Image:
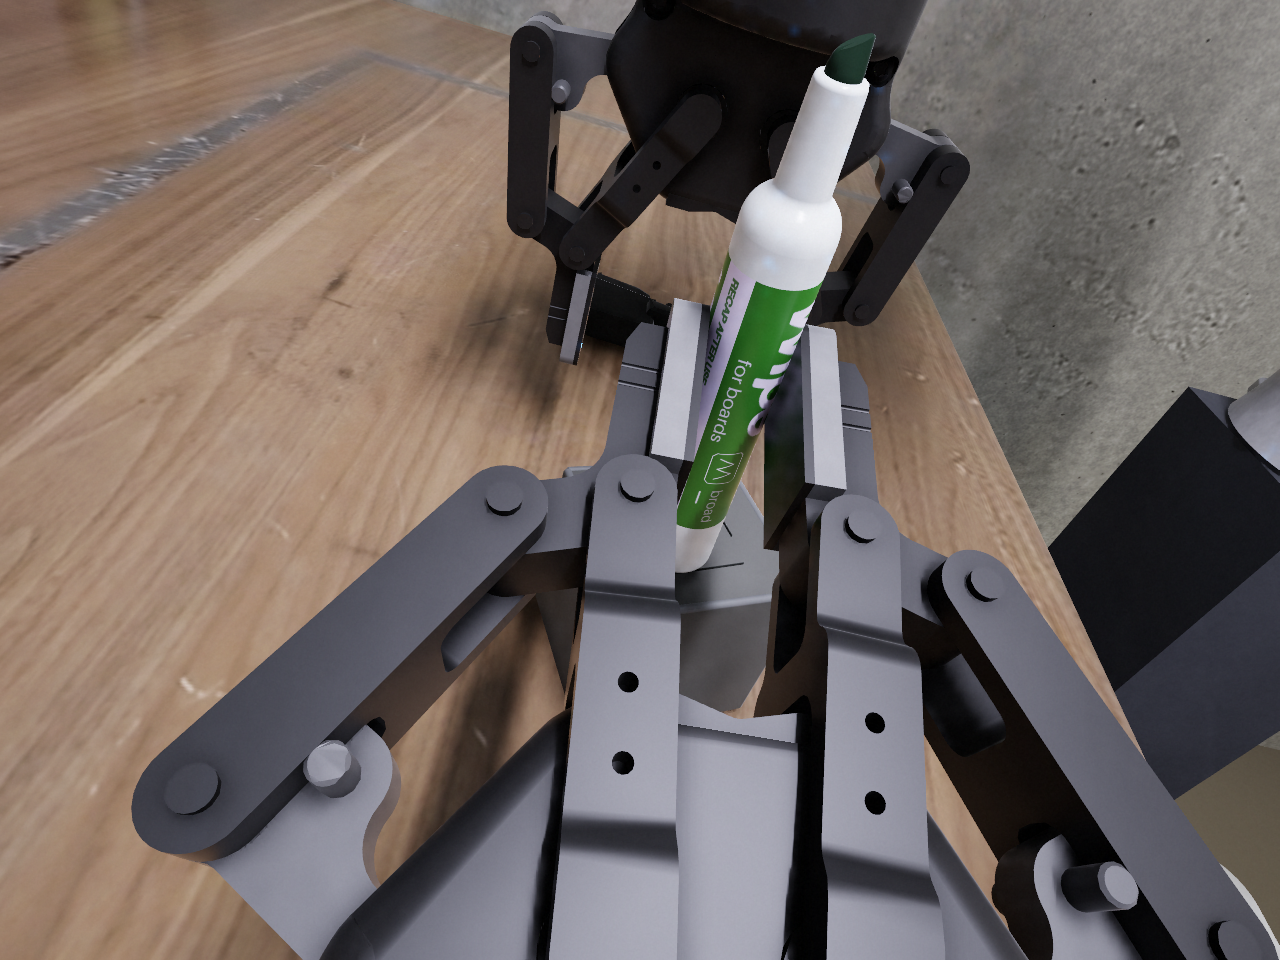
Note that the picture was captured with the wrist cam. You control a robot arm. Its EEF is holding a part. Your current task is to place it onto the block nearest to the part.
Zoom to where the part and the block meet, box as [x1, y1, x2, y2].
[380, 290, 1040, 950]
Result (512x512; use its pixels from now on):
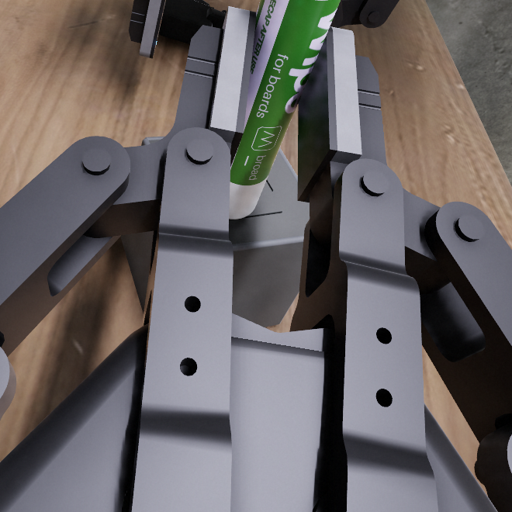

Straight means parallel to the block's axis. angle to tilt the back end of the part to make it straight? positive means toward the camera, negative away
-10°

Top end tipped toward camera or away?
toward

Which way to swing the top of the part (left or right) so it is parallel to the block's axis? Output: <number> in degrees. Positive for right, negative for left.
1

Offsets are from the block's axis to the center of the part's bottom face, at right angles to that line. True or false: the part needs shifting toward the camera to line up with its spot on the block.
False

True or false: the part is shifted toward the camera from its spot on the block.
True

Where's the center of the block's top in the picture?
(235, 184)

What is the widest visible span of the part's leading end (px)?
56

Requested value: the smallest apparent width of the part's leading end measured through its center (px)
45

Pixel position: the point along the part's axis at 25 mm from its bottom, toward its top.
(246, 146)

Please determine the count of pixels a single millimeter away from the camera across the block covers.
1.9

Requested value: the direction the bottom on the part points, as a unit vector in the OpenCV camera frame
[-0.17, 0.63, 0.76]

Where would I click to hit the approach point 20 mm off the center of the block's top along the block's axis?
(252, 141)

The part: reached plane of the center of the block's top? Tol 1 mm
No

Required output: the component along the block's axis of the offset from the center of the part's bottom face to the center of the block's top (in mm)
6.4

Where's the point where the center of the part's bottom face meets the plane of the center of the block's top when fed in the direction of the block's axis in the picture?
(223, 209)
